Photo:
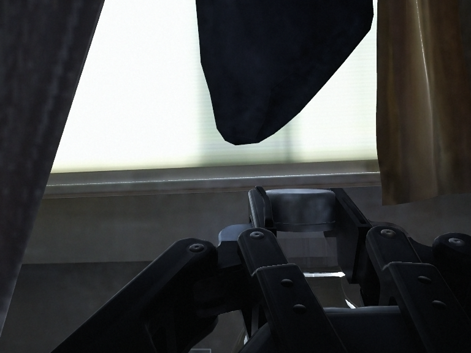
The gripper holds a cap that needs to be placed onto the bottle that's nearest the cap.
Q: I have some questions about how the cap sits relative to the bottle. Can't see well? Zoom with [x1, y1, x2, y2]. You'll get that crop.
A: [230, 160, 370, 300]
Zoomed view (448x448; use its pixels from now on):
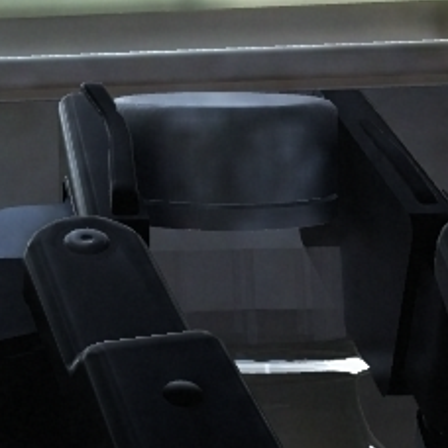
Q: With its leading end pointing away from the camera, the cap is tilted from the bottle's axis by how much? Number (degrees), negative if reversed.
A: 10
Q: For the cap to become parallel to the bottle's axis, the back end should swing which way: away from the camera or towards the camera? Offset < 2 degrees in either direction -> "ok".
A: Away
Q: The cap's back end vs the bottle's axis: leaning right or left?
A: Right
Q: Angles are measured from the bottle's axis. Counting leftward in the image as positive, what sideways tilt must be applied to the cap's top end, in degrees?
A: 2°
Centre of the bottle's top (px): [241, 248]
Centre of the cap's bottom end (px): [219, 212]
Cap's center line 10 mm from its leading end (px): [219, 132]
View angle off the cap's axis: 81 degrees
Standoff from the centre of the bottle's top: 4 mm
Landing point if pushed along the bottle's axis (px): [221, 249]
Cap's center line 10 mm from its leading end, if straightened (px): [216, 132]
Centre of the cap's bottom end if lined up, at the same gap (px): [239, 211]
